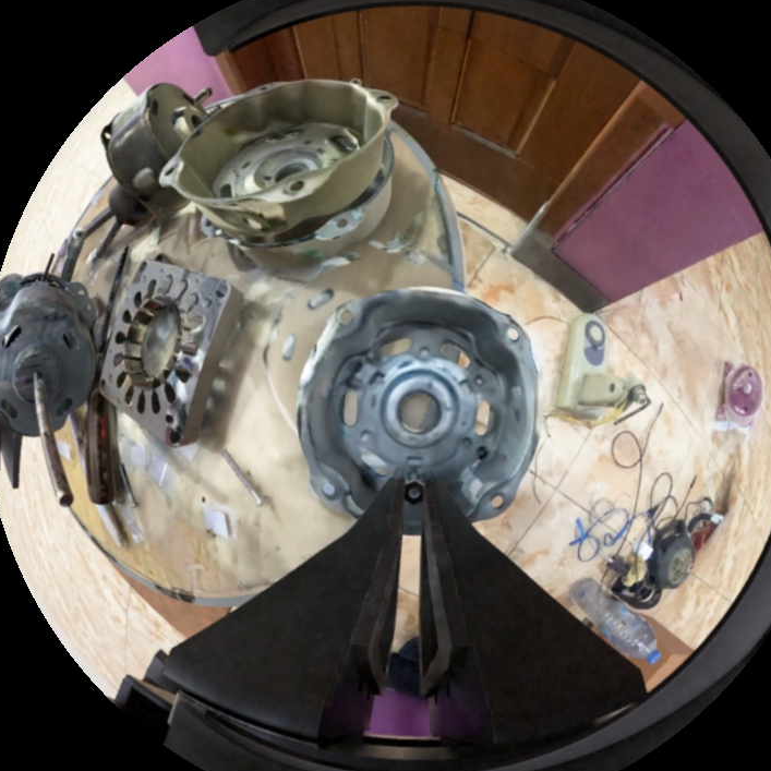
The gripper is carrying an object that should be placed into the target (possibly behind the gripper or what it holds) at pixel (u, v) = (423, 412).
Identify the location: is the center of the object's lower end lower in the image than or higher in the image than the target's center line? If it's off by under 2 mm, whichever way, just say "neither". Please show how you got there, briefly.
Leading end at [414, 490], target at [423, 412]
Gap along the axis ≈ 2.4 mm
Pushed straight in, it lands at [413, 488]
Its miss has a component of 76.0 px down in the image
Scale that way ≈ 2.89 px/mm
Offset = 76.0 / 2.89 = 26.3 mm
Answer: Lower

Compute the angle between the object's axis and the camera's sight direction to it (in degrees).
17

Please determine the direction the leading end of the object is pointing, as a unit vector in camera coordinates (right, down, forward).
[0.02, 0.03, 1.00]

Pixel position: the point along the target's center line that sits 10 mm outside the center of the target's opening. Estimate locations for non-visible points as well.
[425, 413]

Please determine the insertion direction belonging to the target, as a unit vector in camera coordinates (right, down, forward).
[-0.05, 0.03, 1.00]

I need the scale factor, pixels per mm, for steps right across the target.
3.0
